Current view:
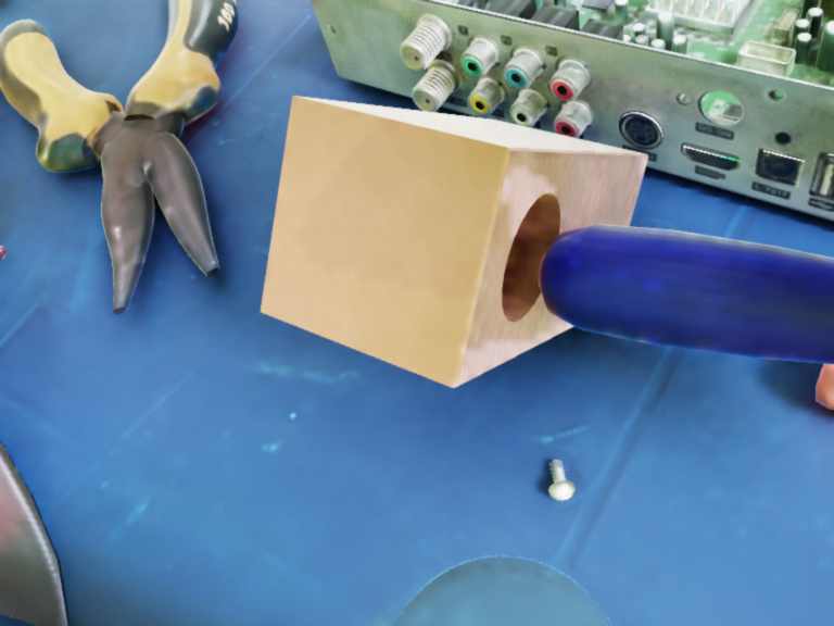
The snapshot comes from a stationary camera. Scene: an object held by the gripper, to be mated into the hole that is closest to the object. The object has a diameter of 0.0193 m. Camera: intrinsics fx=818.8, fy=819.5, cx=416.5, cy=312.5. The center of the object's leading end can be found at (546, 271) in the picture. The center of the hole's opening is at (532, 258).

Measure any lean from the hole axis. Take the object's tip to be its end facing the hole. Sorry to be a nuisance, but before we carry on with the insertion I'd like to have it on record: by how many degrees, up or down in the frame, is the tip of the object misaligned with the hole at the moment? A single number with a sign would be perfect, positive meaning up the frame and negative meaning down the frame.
-8°
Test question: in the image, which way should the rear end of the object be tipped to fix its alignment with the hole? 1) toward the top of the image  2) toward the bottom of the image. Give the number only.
2
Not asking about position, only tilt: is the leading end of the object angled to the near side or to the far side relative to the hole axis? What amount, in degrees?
far side, 4°
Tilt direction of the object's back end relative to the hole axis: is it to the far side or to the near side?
near side
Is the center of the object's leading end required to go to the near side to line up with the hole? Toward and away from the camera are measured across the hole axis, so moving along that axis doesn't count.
yes
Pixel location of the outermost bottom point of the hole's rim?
(512, 322)
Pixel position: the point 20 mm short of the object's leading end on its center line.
(656, 286)
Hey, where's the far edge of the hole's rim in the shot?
(552, 264)
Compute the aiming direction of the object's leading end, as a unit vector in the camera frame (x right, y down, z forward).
[-0.85, -0.16, 0.51]
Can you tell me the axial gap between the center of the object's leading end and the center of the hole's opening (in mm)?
2.4 mm
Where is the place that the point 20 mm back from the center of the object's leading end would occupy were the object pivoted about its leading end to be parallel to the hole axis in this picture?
(654, 304)
